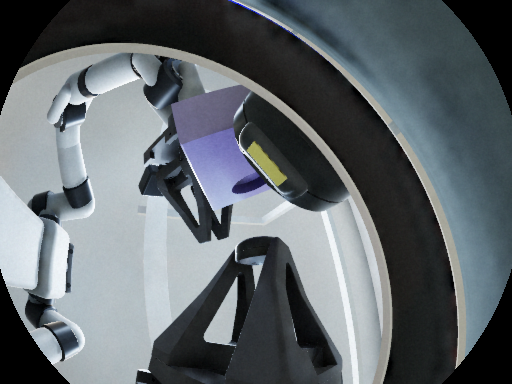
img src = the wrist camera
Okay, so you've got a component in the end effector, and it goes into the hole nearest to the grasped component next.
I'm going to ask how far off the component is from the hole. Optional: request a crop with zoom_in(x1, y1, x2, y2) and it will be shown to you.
zoom_in(130, 140, 300, 310)
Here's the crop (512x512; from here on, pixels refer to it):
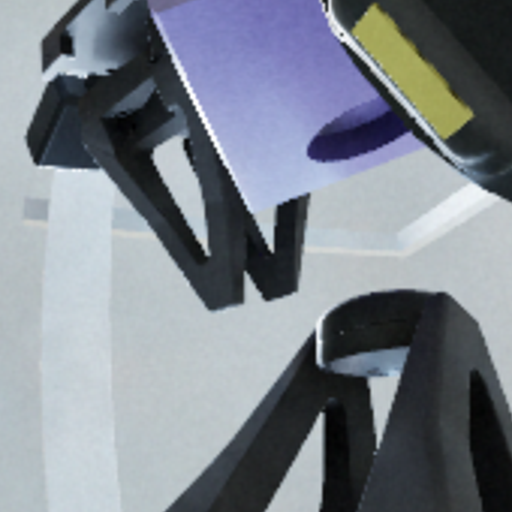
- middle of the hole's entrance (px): [373, 128]
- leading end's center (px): [386, 304]
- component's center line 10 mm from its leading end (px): [392, 351]
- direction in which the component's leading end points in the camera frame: [-0.12, -0.84, 0.53]
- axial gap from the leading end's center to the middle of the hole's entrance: 36.2 mm
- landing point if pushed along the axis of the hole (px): [320, 149]

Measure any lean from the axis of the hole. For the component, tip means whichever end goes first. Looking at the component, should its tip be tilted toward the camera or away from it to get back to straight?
toward

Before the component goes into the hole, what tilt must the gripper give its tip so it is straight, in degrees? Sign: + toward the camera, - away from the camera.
+16°

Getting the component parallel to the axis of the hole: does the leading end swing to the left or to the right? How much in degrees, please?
left, 15 degrees

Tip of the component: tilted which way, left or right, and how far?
15° to the right
